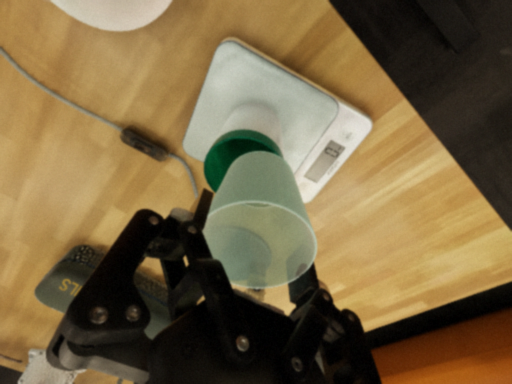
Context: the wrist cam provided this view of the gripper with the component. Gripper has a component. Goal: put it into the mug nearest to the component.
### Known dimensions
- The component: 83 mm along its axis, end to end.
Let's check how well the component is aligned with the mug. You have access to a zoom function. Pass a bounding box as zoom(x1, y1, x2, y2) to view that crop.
zoom(170, 80, 380, 290)
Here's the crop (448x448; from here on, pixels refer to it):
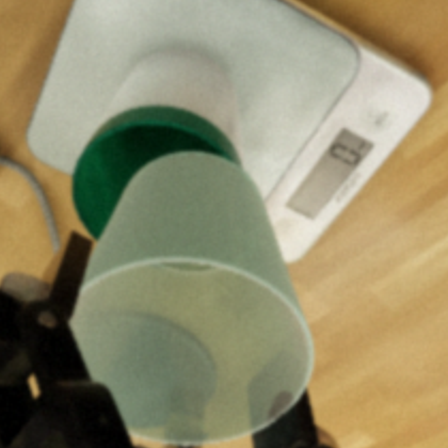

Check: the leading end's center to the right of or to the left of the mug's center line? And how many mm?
15.4 mm right

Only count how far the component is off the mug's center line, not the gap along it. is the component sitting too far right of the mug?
yes

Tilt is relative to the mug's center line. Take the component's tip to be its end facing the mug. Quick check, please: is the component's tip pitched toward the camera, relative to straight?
No

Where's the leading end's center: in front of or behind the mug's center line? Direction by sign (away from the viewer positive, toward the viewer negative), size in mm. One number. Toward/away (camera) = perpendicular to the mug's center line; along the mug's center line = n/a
-2.8

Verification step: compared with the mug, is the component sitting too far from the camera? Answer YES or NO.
NO

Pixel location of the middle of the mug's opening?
(157, 201)

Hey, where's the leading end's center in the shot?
(192, 214)

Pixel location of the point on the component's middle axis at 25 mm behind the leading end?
(189, 250)

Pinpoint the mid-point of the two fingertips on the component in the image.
(178, 300)

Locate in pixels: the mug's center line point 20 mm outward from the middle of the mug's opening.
(151, 229)

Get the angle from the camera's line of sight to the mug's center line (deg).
34

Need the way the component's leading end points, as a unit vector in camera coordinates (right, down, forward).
[0.06, -0.56, 0.83]

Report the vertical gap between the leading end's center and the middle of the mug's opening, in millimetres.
9.3

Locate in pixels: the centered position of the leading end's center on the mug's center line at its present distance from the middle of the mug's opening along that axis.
(154, 213)

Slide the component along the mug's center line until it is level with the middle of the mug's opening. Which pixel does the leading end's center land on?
(194, 202)
